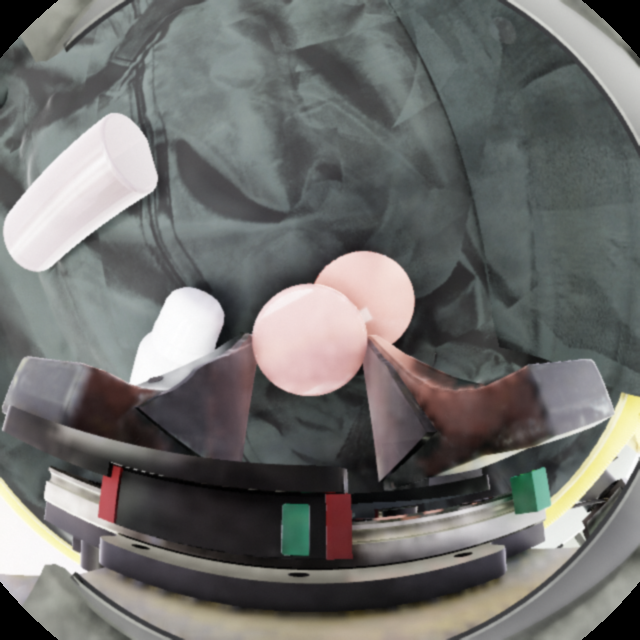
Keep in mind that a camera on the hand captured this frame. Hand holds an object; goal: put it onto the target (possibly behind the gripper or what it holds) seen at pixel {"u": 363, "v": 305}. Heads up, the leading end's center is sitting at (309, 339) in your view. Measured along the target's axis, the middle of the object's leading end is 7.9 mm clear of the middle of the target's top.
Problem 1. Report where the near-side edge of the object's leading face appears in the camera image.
(293, 286)

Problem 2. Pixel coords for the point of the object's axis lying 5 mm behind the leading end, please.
(309, 342)

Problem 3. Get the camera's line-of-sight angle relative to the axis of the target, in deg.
18.5

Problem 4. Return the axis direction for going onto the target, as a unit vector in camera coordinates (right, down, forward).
[-0.03, -0.31, 0.95]

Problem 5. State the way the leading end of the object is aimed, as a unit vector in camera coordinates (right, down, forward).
[-0.04, -0.20, 0.98]

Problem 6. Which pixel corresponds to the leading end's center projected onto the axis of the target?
(366, 309)

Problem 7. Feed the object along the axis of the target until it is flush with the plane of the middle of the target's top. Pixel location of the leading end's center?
(309, 334)

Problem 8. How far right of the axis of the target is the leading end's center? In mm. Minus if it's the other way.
-31.5

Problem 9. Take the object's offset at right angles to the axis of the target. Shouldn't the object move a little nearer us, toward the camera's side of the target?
Yes

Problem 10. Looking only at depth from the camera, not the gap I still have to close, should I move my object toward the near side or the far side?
Toward the near side.

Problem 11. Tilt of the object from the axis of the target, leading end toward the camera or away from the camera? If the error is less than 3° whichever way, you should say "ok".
Away

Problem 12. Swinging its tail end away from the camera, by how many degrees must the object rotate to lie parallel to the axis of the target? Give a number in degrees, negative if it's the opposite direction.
6.1
